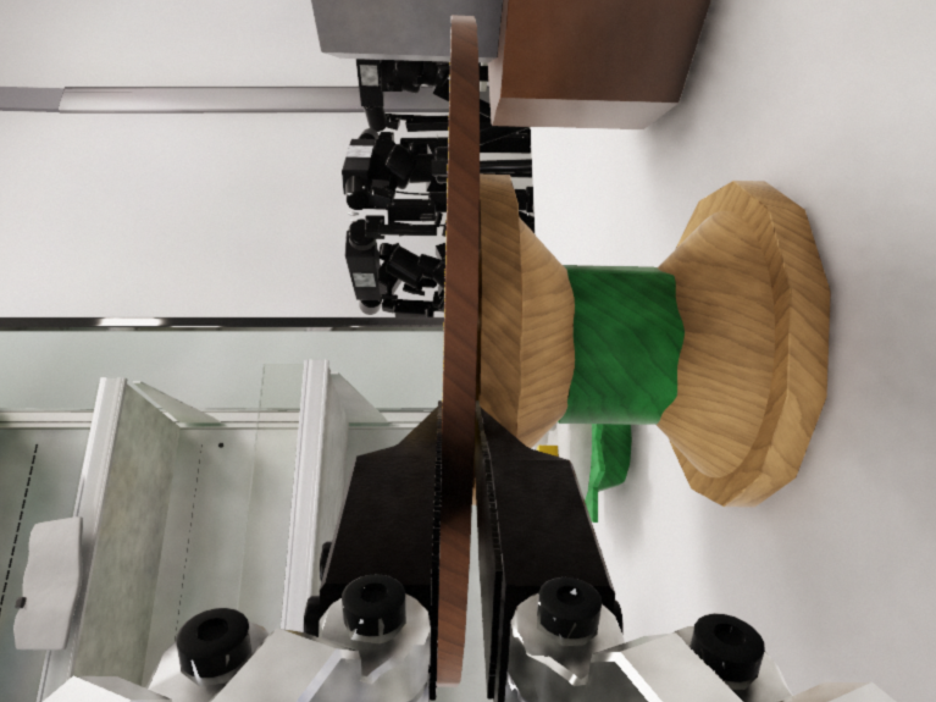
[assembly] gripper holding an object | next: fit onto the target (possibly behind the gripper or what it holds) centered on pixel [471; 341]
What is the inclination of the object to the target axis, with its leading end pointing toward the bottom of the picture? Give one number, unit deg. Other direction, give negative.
1
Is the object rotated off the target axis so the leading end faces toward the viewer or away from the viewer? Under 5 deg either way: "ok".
ok
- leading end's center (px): [461, 357]
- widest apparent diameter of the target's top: 324 px
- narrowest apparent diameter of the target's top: 16 px
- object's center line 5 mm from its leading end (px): [443, 356]
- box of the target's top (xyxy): [464, 176, 480, 499]
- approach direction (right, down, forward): [1.00, 0.01, 0.04]
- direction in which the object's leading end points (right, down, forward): [1.00, 0.02, 0.03]
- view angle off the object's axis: 88 deg
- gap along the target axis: 4 mm
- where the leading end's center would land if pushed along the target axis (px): [475, 357]
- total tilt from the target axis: 1 deg
